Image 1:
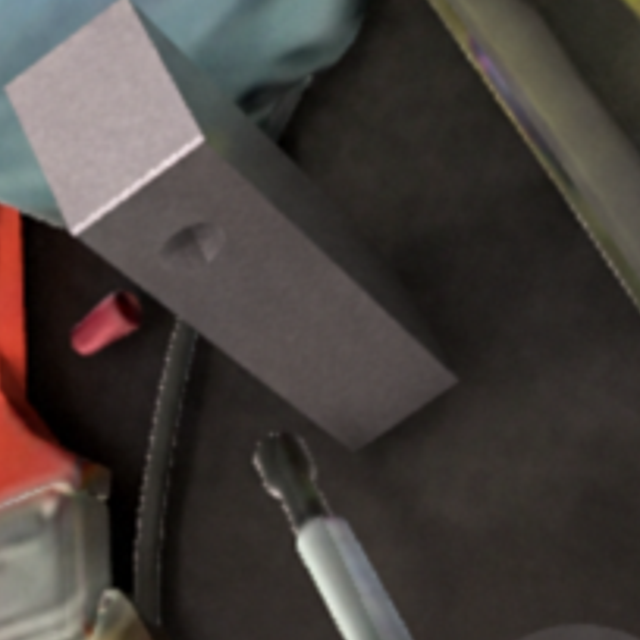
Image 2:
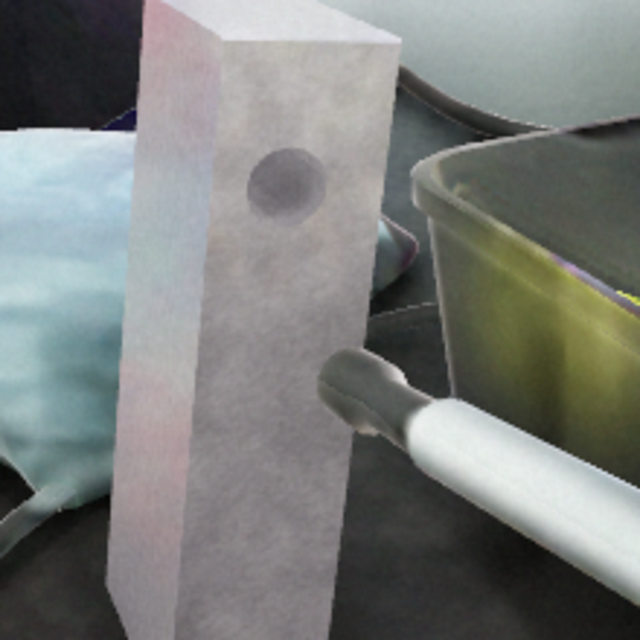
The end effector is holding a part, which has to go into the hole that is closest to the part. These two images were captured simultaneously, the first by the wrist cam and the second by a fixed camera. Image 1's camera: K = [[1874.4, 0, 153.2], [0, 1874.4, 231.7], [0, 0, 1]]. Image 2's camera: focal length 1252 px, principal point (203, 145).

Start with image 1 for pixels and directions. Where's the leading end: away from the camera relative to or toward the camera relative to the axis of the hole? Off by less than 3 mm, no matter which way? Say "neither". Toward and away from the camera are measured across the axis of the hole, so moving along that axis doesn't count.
away

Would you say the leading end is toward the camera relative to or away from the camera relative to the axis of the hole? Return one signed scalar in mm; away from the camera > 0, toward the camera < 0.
9.2

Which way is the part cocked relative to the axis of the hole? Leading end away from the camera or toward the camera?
away

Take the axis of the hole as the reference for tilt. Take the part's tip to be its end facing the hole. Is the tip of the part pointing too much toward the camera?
No
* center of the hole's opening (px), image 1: (192, 247)
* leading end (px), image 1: (276, 447)
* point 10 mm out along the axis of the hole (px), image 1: (222, 307)
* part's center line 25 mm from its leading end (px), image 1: (360, 603)
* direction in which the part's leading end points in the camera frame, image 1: [-0.31, -0.58, 0.75]
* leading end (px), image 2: (346, 380)
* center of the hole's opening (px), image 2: (287, 188)
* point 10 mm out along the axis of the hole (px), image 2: (328, 221)
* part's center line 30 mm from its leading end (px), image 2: (591, 519)
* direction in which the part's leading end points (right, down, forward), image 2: [-0.39, -0.11, 0.91]
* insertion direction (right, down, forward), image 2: [-0.32, -0.28, 0.91]
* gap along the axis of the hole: 25.0 mm
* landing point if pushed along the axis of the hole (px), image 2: (241, 269)
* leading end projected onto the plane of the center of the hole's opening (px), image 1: (198, 294)

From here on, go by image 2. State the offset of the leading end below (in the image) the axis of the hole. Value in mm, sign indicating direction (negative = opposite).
8.1
